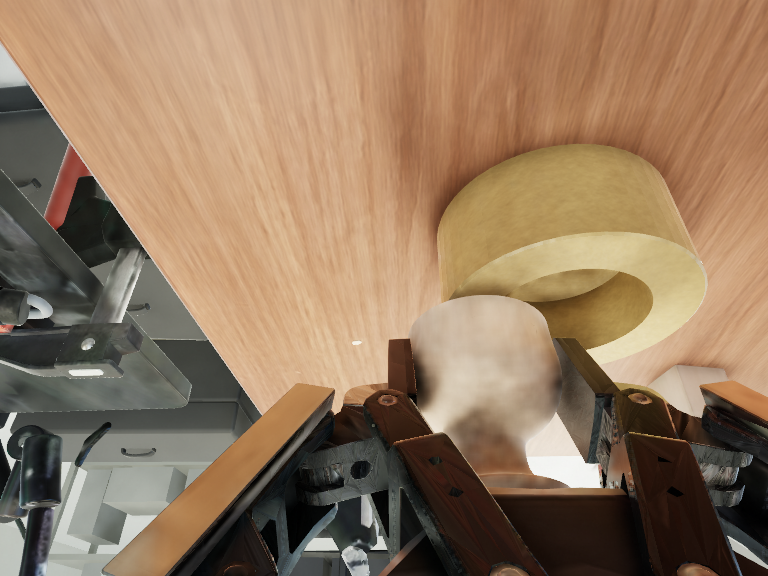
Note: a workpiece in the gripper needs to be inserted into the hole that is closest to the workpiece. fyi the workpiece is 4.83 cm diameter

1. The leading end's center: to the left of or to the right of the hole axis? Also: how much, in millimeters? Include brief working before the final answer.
Leading end at (476, 336), hole at (567, 316)
Gap along the axis ≈ 2.5 mm
Pushed straight in, it lands at (475, 330)
Its miss has a component of 93.0 px to the left
Scale that way ≈ 3.11 px/mm
Offset = 93.0 / 3.11 = 29.9 mm
Answer: 29.9 mm left
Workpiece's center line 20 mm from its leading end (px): (483, 390)
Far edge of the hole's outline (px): (569, 353)
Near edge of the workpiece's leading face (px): (464, 295)
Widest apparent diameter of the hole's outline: 166 px
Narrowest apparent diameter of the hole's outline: 81 px
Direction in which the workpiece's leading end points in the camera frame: [0.01, -0.78, 0.63]
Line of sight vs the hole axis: 59°
